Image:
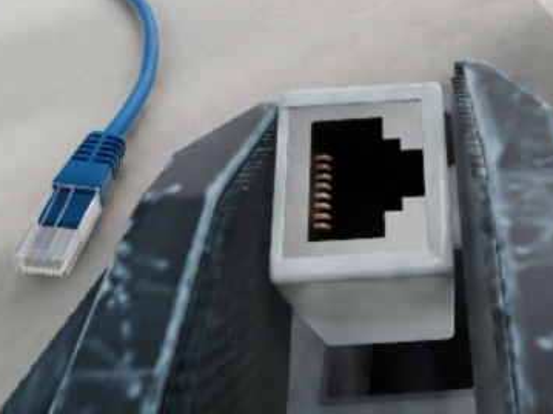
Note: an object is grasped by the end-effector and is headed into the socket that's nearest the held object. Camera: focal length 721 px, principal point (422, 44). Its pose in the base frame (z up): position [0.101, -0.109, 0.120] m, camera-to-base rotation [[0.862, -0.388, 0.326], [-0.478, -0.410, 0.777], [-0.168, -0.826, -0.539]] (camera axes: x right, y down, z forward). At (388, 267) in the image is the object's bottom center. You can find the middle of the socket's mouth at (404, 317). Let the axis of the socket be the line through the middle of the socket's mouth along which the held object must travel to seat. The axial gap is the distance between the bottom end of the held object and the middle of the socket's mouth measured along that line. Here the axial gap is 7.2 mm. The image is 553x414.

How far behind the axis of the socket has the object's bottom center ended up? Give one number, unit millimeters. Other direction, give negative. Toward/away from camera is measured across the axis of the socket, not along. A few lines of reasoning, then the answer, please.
Bottom at (388, 267), socket at (404, 317)
Gap along the axis ≈ 7.2 mm
Pushed straight in, it lands at (398, 300)
Its miss has a component of 17.5 px away from the viewer
Scale that way ≈ 5.94 px/mm
Offset = 17.5 / 5.94 = 2.9 mm
Final answer: 2.9
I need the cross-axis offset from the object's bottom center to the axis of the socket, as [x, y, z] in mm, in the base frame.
[-0.5, -2.9, 0.0]
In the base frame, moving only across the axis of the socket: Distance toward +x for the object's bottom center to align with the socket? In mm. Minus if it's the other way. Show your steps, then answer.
Move to the right ≈ 0.2 mm, along [0.97, -0.24, 0.00]
Move away from the viewer ≈ -3.0 mm, along [0.24, 0.97, 0.00]
x: 0.2 × 0.97 + -3.0 × 0.24 = -0.5 mm
Final answer: -0.5
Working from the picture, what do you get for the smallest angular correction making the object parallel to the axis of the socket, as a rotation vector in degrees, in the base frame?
[-26, 6, 0]
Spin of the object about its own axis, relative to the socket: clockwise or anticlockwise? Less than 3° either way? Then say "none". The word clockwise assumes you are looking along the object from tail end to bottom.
none
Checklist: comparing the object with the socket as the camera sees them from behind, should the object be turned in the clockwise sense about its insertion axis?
Yes
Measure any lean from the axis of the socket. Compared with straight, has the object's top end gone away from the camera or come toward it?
Toward
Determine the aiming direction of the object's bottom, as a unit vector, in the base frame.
[0.11, 0.44, -0.89]
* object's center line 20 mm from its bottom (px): (374, 222)
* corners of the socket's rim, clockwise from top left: (345, 259), (471, 247), (476, 388), (324, 398)
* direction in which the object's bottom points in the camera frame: [0.04, 0.52, 0.86]
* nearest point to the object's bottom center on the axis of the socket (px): (394, 283)
